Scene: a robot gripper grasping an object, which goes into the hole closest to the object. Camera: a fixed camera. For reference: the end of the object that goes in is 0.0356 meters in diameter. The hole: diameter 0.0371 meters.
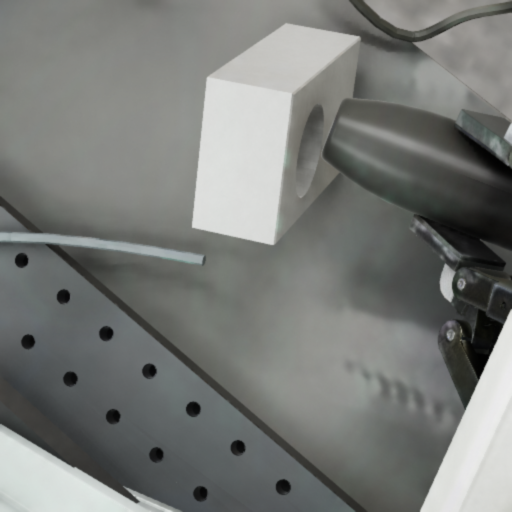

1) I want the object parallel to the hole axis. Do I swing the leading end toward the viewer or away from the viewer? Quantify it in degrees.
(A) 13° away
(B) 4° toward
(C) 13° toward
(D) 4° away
A

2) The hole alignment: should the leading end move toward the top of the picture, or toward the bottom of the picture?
Down

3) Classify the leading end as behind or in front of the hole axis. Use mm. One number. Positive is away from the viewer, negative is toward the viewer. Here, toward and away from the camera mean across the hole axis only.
-5

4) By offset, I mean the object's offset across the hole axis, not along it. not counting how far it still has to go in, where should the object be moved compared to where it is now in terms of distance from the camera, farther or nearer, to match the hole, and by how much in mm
farther, 5 mm

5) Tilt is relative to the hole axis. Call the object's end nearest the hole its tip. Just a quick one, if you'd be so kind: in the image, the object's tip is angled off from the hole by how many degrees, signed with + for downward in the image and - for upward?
-10°
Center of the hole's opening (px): (310, 150)
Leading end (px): (331, 127)
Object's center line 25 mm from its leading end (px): (392, 150)
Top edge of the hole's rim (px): (319, 103)
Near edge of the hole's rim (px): (299, 148)
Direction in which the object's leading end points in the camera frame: [-0.93, -0.36, 0.00]
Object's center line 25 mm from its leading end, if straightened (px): (394, 139)
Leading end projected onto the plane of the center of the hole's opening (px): (312, 123)
